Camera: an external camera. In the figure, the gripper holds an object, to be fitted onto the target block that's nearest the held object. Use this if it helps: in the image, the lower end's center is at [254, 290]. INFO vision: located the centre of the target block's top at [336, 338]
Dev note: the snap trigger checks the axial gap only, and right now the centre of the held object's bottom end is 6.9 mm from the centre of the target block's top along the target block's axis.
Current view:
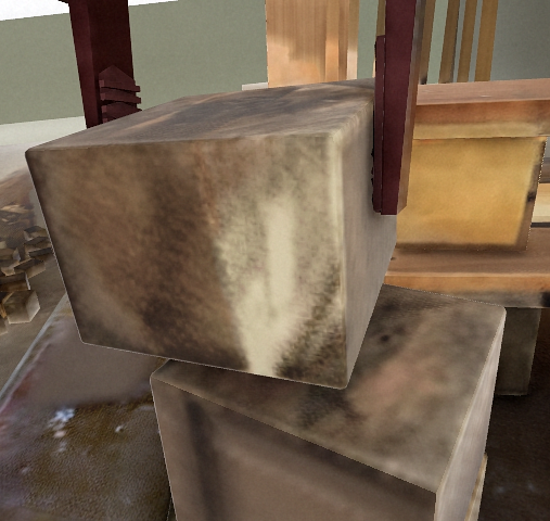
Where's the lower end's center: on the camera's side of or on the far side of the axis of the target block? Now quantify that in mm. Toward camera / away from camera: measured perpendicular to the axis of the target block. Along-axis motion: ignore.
21.2 mm to the far side

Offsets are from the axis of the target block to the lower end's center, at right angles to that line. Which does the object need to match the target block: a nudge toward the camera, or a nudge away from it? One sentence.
It needs a nudge toward the camera.

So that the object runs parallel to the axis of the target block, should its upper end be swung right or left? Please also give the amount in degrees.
2 degrees right

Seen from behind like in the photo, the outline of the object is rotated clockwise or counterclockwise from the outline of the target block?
counterclockwise

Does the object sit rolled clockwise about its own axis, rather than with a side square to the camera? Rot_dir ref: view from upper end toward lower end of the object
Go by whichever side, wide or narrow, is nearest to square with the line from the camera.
yes

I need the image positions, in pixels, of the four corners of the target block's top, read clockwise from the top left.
[146, 374], [287, 263], [507, 304], [438, 494]

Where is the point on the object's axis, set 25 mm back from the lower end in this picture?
[245, 223]

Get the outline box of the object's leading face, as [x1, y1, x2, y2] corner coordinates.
[79, 236, 396, 393]

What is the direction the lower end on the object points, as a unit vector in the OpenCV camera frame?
[0.14, 0.90, 0.41]

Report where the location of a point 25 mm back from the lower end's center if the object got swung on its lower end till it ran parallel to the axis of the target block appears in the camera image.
[248, 223]
